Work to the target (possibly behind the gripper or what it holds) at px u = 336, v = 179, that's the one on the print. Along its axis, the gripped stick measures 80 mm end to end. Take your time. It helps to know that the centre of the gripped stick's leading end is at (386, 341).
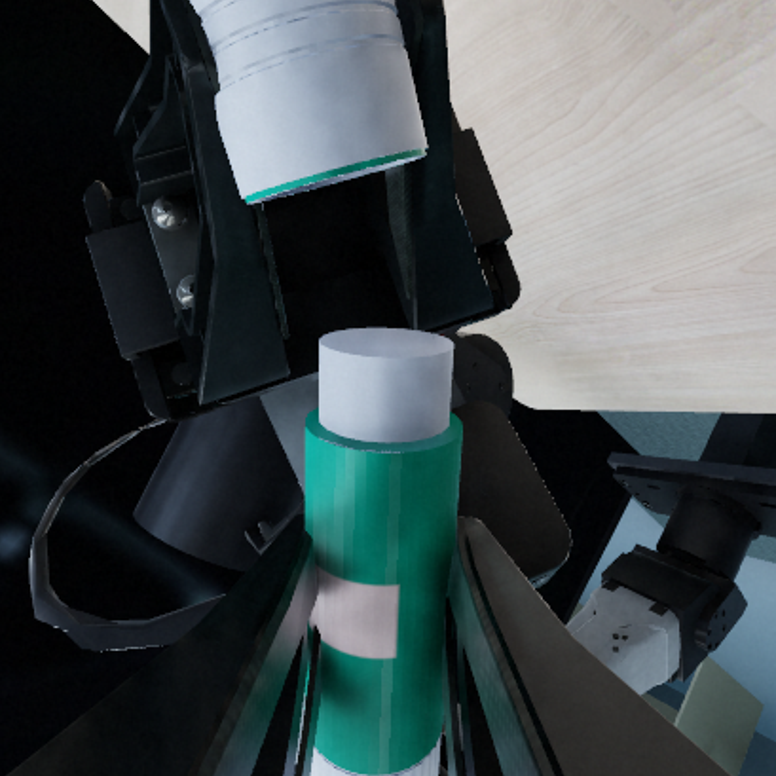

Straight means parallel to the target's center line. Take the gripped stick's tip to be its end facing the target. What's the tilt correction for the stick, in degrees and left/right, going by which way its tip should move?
16.6° left

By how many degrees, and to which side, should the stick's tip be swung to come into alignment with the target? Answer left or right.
16.6 degrees, left

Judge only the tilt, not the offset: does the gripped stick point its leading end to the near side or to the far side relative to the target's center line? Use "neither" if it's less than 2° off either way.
neither

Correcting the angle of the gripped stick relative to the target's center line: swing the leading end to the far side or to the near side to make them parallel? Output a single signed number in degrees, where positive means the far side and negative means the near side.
-0.9

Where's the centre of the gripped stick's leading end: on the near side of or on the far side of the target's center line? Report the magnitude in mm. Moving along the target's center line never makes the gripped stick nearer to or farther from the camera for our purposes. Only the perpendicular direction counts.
Unclear from this view: probably between 6 mm to the near side and 24 mm to the far side. A closer look or another angle would help.

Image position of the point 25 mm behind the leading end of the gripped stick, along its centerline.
(381, 495)

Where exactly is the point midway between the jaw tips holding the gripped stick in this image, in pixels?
(381, 549)

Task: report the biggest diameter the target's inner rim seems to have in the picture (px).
165

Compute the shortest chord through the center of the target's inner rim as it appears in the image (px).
6

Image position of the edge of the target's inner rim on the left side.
(257, 201)

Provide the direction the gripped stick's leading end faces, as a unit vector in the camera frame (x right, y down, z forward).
[0.03, -0.97, -0.23]

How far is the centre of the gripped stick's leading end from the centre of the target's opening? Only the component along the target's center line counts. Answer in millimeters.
24 mm

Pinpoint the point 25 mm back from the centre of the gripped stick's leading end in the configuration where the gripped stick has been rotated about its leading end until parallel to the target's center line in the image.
(426, 488)
